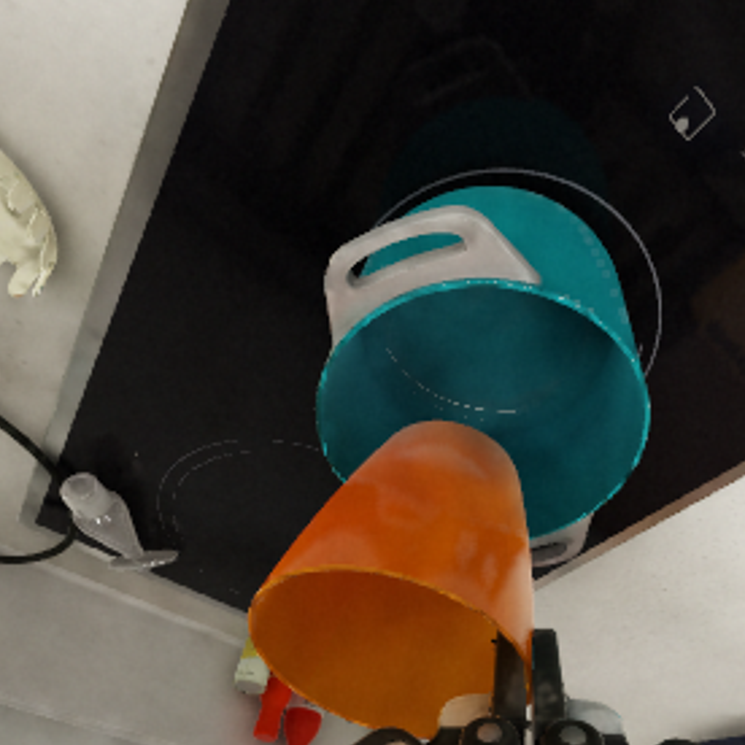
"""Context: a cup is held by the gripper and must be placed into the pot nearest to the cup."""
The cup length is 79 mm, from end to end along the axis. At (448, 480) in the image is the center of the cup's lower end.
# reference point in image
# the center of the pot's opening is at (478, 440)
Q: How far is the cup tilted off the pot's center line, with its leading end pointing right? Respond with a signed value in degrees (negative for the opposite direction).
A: 8
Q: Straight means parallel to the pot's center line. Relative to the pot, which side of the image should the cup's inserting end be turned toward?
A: Left
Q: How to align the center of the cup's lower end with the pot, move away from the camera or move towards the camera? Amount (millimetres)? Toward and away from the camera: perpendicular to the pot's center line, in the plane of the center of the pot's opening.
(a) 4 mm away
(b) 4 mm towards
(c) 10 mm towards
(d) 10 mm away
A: c
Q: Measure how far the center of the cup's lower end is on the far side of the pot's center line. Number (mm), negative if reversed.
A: 10
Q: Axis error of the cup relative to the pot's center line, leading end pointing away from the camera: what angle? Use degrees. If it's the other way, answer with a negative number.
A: 5
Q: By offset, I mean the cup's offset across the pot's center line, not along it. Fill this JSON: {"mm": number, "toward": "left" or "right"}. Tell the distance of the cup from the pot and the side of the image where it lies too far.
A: {"mm": 9, "toward": "left"}
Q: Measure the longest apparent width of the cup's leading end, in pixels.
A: 145 px
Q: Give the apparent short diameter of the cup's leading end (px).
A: 110 px
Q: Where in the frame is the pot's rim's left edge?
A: (320, 428)
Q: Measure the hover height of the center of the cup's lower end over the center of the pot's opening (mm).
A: 10 mm
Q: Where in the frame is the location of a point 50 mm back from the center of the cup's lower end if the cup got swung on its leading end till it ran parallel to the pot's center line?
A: (436, 598)
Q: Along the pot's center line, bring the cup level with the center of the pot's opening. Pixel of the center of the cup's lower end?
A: (450, 460)
